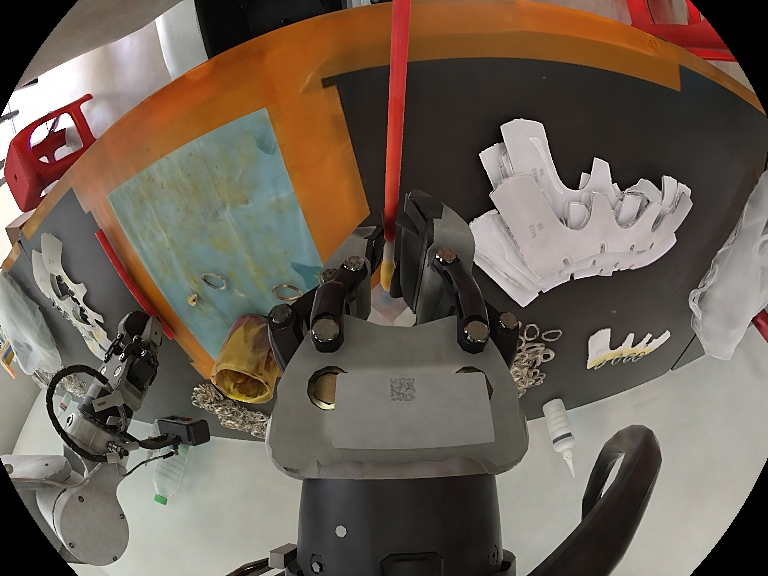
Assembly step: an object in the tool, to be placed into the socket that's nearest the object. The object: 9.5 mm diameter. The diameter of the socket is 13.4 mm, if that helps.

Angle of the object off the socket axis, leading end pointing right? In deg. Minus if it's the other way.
-1
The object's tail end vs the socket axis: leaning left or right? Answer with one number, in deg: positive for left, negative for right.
-1
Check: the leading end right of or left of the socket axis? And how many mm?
0 mm
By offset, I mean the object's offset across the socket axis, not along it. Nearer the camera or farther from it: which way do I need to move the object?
Nearer the camera.
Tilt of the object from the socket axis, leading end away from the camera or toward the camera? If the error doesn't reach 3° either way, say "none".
Toward
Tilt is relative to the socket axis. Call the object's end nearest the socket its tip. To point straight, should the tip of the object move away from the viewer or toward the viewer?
away
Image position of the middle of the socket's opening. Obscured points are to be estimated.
[386, 299]
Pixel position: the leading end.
[387, 291]
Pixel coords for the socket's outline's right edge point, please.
[396, 300]
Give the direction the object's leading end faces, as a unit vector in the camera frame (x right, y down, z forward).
[-0.02, 0.61, 0.80]
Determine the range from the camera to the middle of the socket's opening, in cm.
20.2 cm
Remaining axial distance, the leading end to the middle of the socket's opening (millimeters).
6 mm
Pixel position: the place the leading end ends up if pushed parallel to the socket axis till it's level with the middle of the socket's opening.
[387, 295]
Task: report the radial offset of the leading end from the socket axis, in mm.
3 mm
